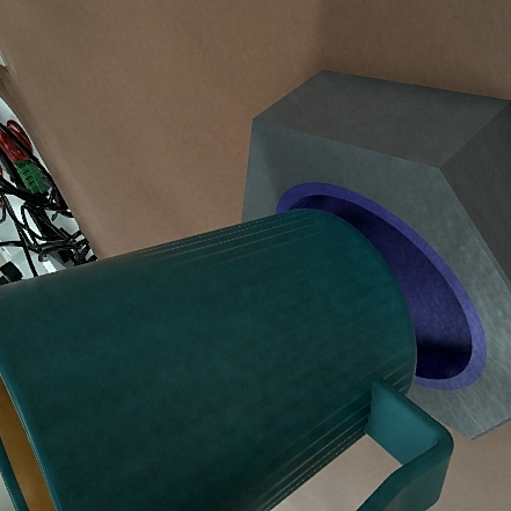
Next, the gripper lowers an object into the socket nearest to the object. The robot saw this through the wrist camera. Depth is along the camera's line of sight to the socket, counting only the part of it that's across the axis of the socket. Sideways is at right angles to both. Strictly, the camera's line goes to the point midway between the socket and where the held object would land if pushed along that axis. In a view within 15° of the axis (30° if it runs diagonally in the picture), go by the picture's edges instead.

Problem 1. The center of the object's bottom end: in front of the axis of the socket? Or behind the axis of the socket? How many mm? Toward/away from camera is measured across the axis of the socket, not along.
0 mm
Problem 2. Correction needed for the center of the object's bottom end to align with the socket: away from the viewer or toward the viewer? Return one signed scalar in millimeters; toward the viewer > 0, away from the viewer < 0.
0
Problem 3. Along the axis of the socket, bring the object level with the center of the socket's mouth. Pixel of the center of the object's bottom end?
(361, 284)
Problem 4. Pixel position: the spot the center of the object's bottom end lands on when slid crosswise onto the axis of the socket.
(341, 319)
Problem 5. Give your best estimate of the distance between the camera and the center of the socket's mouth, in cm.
19.7 cm
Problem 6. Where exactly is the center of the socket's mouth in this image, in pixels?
(368, 291)
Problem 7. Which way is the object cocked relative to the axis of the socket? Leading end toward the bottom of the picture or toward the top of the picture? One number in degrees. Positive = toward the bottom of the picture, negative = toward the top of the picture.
14.6
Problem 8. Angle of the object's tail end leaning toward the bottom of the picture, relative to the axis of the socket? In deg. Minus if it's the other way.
-14.6
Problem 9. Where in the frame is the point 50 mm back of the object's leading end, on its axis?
(197, 379)
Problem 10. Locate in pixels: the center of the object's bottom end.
(333, 312)
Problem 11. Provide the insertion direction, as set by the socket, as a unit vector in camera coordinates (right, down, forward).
[0.68, -0.58, 0.44]
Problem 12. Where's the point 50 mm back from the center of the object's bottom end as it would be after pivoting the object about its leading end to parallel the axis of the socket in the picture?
(217, 427)
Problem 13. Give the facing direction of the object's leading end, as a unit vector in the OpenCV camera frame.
[0.77, -0.28, 0.56]
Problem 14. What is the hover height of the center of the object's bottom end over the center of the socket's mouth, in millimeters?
14 mm
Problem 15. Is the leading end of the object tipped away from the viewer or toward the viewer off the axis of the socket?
away
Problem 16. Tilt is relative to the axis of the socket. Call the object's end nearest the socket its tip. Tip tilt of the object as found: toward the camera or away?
As found, the tip is tilted 12.9° away from the camera.
